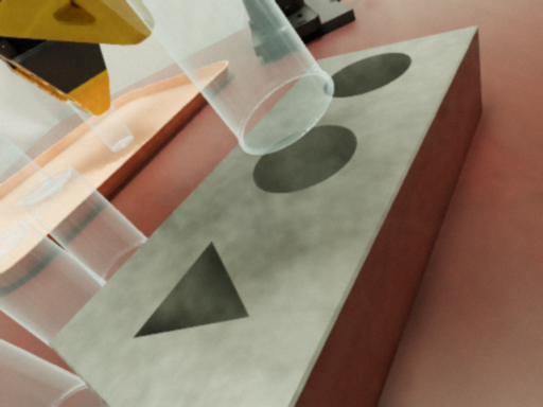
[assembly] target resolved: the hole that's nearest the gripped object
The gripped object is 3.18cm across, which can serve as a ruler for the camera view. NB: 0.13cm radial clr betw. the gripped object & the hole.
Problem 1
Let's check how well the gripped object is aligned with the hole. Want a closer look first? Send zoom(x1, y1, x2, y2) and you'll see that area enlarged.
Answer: zoom(130, 0, 420, 290)
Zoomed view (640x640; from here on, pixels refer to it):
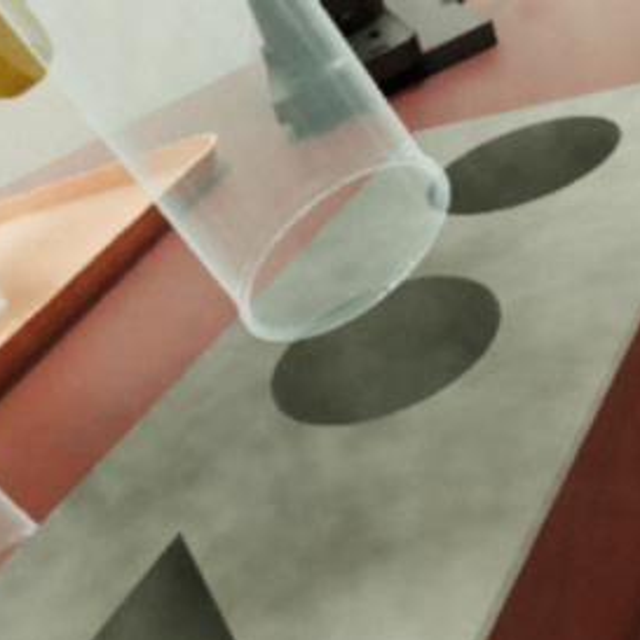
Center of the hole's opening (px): (379, 344)
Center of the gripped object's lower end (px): (340, 248)
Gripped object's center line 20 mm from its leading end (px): (246, 123)
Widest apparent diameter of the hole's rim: 247 px
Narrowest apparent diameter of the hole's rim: 122 px
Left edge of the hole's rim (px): (270, 392)
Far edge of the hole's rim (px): (359, 295)
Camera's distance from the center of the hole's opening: 10.8 cm
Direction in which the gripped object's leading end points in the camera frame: [0.56, 0.55, 0.62]
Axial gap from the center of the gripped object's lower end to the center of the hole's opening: 16 mm
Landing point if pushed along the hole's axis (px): (381, 343)
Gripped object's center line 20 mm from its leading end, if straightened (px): (275, 98)
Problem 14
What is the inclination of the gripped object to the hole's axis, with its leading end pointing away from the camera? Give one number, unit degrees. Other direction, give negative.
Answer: 7
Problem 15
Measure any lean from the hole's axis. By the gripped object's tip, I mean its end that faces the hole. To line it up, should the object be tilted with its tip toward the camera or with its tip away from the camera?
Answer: Tilt it 7° with its tip toward the camera.
